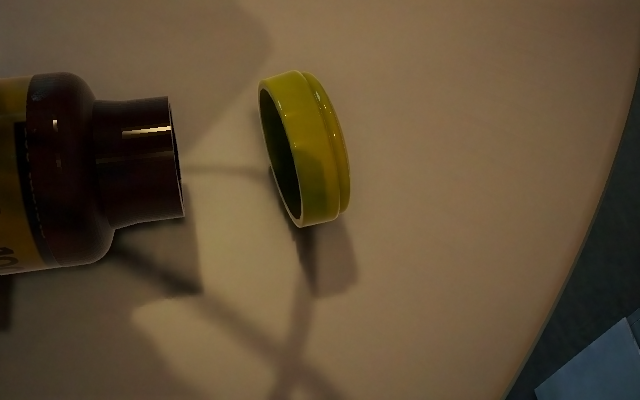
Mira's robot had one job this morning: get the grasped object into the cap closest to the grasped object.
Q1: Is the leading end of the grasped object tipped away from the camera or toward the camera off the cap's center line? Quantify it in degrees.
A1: 4° toward
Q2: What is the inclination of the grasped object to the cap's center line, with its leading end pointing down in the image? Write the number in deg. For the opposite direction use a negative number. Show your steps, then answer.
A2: Leading end at (176, 156)
30 mm back along its center line: (56, 170)
If it were straight, that would be at (58, 187)
The difference has a component of 17.0 px up in the image
At about 4.02 px/mm, that's 17.0 / 4.02 = 4.2 mm
Its back end leans asin(4.2 / 30) = 8° that way, so its leading end points down in the image
Answer: 8
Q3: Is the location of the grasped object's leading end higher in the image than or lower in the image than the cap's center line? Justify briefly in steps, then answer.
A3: Leading end at (176, 156), cap at (279, 154)
Gap along the axis ≈ 25.6 mm
Pushed straight in, it lands at (271, 131)
Its miss has a component of 24.7 px up in the image
Scale that way ≈ 3.83 px/mm
Offset = 24.7 / 3.83 = 6.4 mm
Answer: higher
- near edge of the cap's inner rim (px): (291, 152)
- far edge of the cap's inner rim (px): (269, 156)
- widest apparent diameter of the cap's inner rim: 136 px
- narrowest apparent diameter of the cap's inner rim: 22 px
